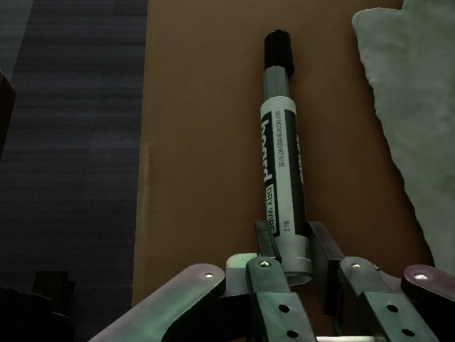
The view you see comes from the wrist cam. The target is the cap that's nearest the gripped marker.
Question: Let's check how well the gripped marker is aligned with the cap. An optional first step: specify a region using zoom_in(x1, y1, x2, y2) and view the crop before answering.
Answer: zoom_in(220, 30, 340, 150)
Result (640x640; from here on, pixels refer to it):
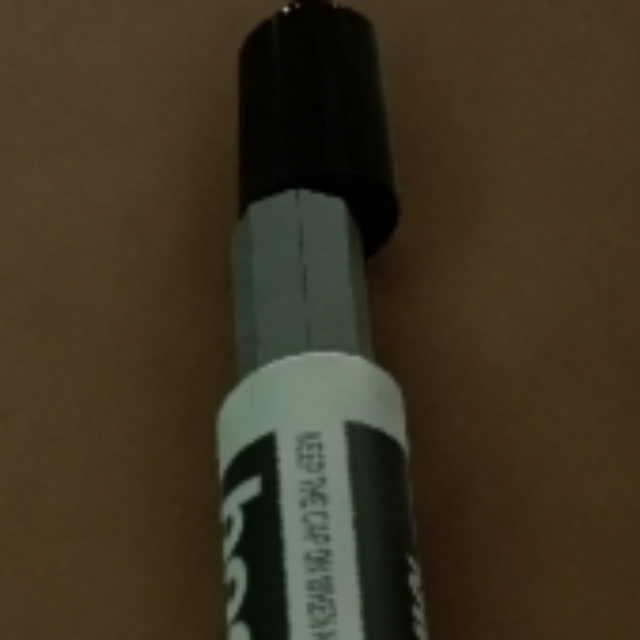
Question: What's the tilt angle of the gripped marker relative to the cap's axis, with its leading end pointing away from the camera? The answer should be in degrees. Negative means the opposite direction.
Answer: 5
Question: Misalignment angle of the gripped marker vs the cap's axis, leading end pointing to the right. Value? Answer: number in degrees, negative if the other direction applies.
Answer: -1
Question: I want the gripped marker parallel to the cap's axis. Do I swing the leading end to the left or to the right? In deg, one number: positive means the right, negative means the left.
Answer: 1
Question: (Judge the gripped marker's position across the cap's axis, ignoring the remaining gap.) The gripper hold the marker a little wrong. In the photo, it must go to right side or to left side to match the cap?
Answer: Right side
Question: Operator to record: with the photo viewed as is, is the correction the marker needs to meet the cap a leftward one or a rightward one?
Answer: Rightward
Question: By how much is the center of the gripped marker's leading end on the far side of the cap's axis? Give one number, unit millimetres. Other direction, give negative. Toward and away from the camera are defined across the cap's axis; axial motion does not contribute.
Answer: -3.7
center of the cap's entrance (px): x=319, y=225
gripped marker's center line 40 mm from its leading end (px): x=319, y=536
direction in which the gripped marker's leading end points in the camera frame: [0.01, -0.85, 0.53]
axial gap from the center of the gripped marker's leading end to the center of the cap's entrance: 4.2 mm
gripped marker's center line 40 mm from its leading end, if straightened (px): x=314, y=558
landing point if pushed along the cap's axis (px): x=293, y=204
